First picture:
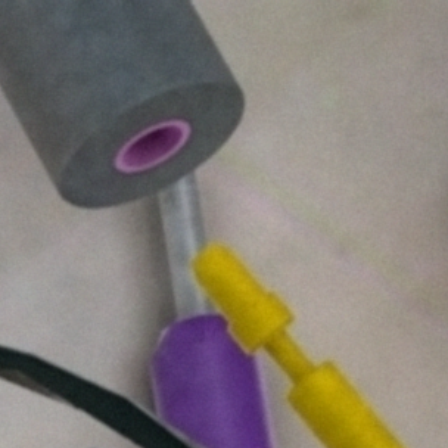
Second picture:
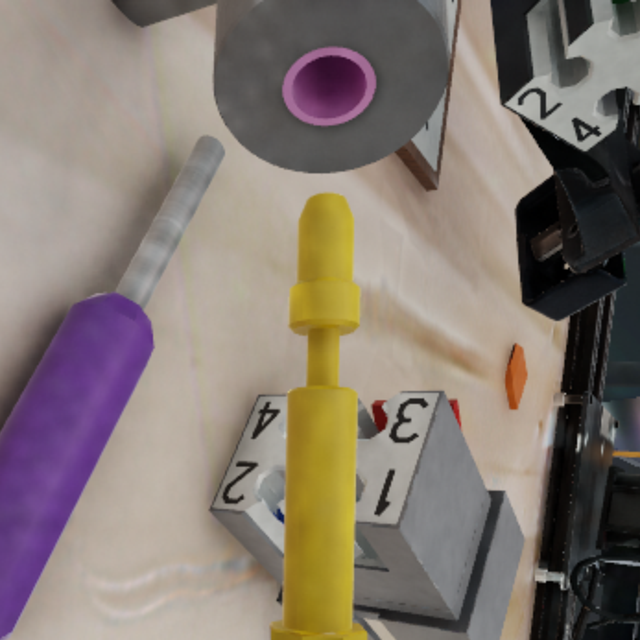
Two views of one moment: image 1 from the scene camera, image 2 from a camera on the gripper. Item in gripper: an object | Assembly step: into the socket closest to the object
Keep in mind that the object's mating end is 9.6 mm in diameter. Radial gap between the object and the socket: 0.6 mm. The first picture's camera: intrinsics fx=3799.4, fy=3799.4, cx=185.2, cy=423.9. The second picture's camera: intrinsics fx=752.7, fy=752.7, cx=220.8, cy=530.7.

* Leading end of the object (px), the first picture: [202, 252]
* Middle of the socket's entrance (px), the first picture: [152, 146]
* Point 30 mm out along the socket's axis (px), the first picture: [238, 298]
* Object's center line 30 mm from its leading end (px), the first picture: [324, 399]
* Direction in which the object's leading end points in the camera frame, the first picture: [-0.63, -0.77, 0.07]
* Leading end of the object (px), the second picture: [326, 199]
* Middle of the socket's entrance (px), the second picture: [328, 88]
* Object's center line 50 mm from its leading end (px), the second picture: [318, 569]
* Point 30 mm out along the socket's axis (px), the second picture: [329, 266]
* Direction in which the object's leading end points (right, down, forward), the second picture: [0.01, -1.00, -0.05]
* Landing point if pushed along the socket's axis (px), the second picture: [326, 78]
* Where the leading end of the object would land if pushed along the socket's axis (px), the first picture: [144, 147]

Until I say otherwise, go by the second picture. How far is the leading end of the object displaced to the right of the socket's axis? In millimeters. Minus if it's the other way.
-0.4

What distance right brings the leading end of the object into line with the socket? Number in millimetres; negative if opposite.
0.4

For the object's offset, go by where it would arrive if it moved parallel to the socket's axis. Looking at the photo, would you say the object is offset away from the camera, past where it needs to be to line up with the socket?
No

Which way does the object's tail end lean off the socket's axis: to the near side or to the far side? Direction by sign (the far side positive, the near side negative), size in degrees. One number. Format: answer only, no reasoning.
20
